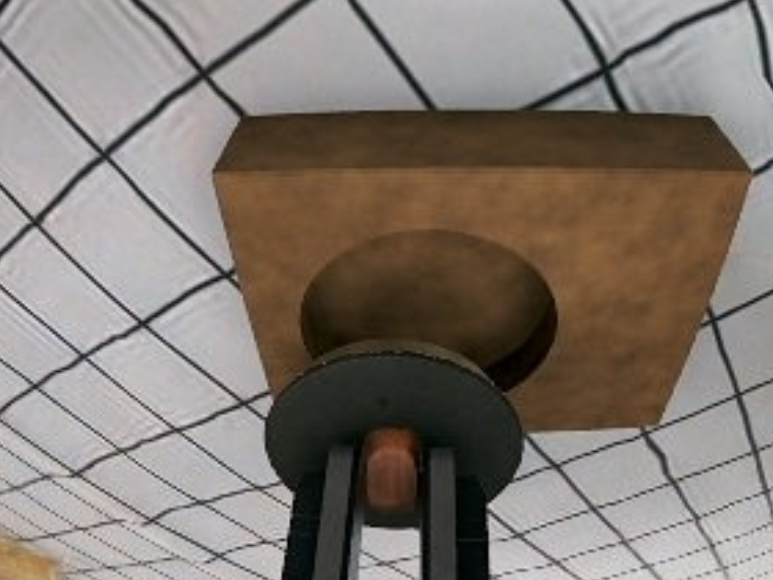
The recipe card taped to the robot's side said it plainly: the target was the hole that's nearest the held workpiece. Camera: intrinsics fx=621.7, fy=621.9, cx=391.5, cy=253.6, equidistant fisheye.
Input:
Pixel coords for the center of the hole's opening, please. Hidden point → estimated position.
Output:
(428, 333)

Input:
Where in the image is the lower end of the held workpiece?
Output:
(394, 422)

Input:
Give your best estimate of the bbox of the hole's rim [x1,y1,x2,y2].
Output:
[300, 229, 557, 410]

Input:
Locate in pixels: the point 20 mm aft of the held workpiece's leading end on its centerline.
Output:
(391, 485)

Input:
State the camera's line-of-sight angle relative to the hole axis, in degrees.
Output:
46°

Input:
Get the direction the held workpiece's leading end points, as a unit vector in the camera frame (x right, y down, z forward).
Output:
[0.04, -0.49, 0.87]

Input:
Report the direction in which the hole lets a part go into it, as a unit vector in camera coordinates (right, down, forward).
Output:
[0.05, -0.63, 0.77]

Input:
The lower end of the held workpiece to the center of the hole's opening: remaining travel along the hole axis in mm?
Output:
13.8 mm

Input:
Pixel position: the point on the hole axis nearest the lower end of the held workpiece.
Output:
(428, 378)

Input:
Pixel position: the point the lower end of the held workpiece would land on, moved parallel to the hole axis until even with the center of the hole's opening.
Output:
(397, 378)

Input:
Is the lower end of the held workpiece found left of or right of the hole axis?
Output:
Left

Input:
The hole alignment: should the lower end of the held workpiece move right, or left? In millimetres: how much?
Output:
Right, 7.3 mm

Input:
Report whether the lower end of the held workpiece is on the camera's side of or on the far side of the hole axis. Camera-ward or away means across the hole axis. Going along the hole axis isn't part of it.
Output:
Far side

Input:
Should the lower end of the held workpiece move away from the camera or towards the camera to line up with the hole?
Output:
Towards

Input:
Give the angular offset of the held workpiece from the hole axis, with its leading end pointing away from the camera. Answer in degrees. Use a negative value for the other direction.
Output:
10

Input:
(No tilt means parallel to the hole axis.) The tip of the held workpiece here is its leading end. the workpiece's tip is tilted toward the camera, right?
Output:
no

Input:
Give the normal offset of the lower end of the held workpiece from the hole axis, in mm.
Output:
18.7 mm
